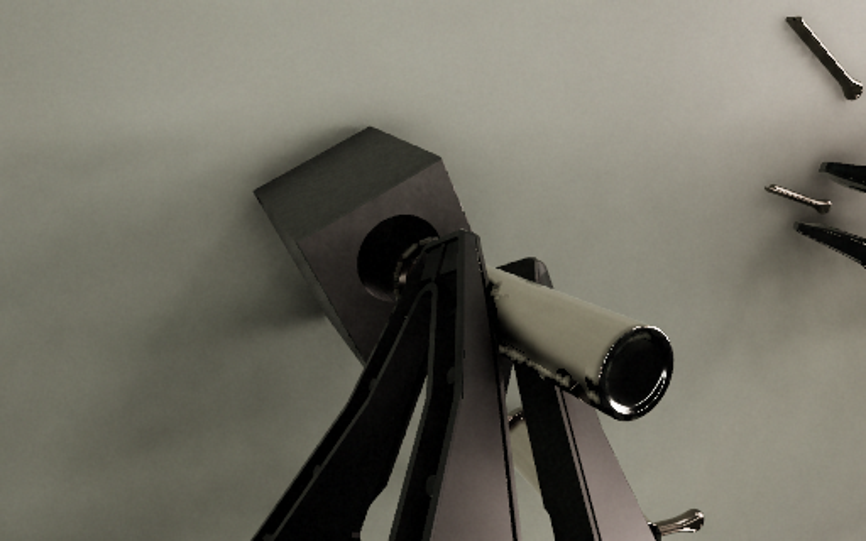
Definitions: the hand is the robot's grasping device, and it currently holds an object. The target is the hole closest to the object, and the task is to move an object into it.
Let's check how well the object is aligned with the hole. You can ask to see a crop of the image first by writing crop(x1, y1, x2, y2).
crop(310, 100, 670, 460)
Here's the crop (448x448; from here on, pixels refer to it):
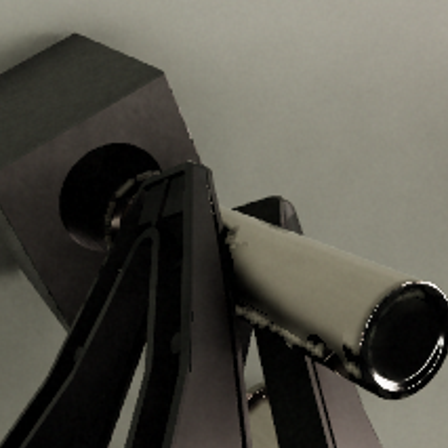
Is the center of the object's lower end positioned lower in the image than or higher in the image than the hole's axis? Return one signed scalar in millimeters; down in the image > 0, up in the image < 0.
2
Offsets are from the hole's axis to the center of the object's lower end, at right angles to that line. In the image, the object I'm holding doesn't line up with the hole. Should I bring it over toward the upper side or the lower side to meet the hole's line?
upper
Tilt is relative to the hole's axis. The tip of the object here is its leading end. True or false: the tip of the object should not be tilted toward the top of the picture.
False
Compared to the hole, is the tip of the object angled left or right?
Left.
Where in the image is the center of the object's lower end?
[147, 220]
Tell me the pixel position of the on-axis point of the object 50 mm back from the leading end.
[329, 305]
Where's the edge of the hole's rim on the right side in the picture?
[165, 190]
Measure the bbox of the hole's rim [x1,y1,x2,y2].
[59, 142, 164, 251]
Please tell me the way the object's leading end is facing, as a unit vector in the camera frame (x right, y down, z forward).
[-0.46, -0.20, 0.86]
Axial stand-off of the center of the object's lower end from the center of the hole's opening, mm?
8 mm
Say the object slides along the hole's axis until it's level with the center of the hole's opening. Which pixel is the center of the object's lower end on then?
[129, 205]
